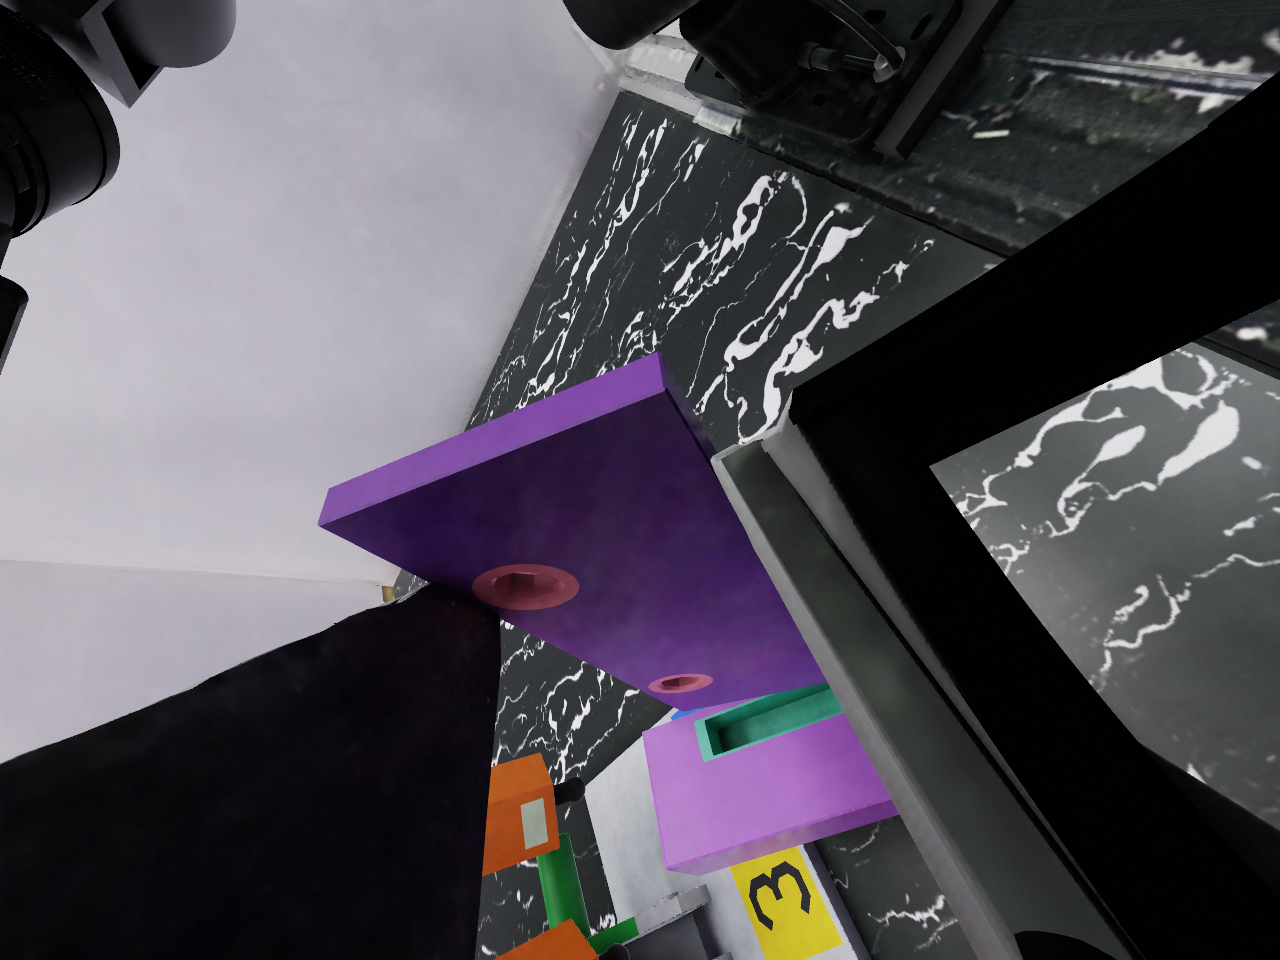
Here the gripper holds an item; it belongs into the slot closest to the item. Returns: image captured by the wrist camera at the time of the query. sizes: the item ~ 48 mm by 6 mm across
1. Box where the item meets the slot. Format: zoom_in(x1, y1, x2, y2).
zoom_in(420, 250, 1100, 930)
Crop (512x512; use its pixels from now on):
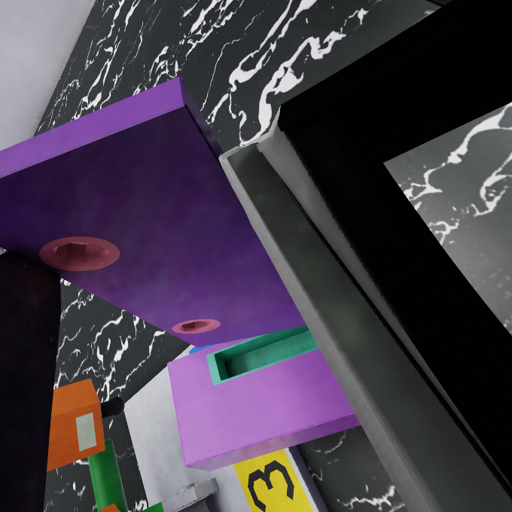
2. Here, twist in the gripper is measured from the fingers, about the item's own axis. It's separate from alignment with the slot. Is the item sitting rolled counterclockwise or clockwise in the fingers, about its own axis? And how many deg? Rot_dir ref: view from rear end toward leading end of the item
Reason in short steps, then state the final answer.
Across its leading end, its midline runs from (196, 340) to (313, 316)
Square in the fingers, that would run from (198, 350) to (309, 306)
So it's rolled about 9° clockwise
Answer: 9° clockwise
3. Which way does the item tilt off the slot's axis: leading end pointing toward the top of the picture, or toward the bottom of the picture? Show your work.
Leading end at (252, 329)
50 mm back along its center line: (211, 293)
If it were straight, that would be at (205, 279)
The difference has a component of 14.7 px toward the bottom of the picture
At about 3.07 px/mm, that's 14.7 / 3.07 = 4.8 mm
Its rear end leans asin(4.8 / 50) = 6° that way, so its leading end points toward the top of the picture
Answer: up
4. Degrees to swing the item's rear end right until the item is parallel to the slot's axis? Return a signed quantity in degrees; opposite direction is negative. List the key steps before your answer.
Leading end at (252, 329)
50 mm back along its center line: (211, 293)
If it were straight, that would be at (205, 279)
The difference has a component of 4.0 px right
At about 3.08 px/mm, that's 4.0 / 3.08 = 1.3 mm
Its rear end leans asin(1.3 / 50) = 1° that way, so its leading end points left
Answer: -1
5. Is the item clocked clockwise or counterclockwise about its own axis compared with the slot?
clockwise
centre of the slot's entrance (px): (272, 347)
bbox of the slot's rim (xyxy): [213, 313, 336, 381]
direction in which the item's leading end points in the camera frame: [0.42, 0.51, 0.75]
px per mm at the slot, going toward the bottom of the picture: 2.4
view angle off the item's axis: 18°
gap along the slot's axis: 27.3 mm
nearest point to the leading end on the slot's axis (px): (254, 328)
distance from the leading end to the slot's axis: 0.9 mm
